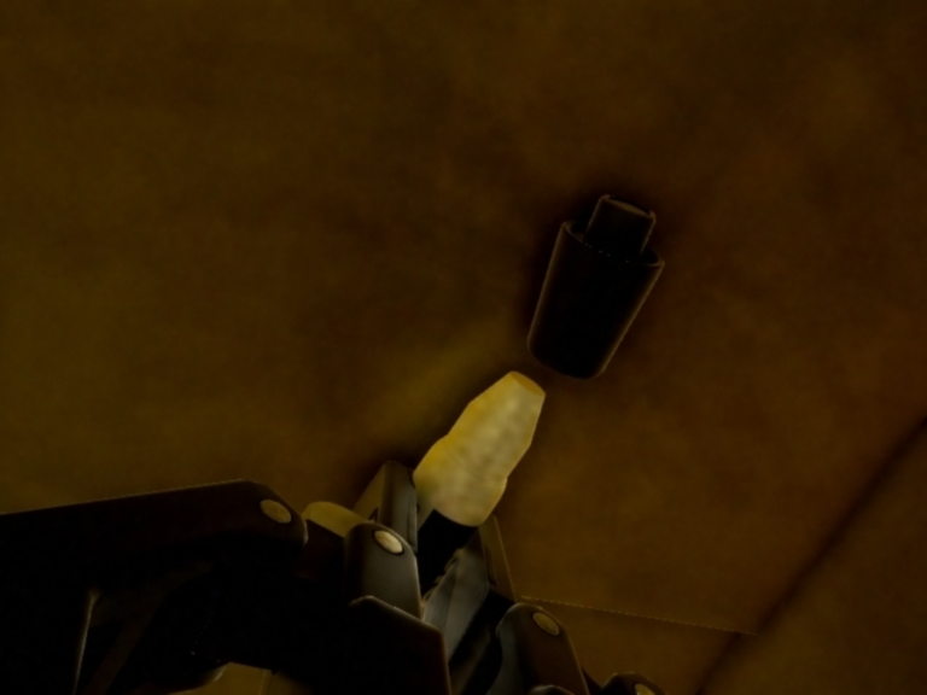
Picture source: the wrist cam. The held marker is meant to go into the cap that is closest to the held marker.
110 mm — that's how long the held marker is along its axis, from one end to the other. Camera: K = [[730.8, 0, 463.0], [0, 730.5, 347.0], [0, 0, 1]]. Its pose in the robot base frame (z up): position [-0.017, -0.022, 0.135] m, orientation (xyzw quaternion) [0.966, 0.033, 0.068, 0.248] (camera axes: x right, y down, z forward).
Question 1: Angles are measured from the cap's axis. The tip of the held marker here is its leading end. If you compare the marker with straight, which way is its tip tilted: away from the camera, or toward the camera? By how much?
Away from the camera, 13 degrees

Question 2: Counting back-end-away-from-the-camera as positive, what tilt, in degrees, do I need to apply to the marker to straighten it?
13 degrees

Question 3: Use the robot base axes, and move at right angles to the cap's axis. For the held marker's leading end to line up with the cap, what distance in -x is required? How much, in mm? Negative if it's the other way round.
-4.6

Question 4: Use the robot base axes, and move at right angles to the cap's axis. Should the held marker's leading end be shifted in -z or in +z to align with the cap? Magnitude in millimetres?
+z, 0.2 mm

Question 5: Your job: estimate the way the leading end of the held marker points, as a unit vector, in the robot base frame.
[0.47, 0.88, -0.11]

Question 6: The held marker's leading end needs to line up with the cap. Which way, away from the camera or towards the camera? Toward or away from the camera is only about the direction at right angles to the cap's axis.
Away

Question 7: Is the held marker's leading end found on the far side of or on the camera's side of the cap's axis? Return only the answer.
Camera's side

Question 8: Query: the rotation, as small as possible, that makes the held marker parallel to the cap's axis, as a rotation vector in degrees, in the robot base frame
[7, -2, 16]

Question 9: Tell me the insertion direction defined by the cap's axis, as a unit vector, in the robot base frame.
[0.21, 0.98, 0.01]

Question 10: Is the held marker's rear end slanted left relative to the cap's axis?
Yes
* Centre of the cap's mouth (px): (565,355)
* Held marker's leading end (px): (527,383)
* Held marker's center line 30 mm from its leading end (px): (445,501)
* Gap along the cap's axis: 7.8 mm
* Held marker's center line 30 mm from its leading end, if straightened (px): (479,501)
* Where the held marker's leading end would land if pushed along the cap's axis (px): (542,349)
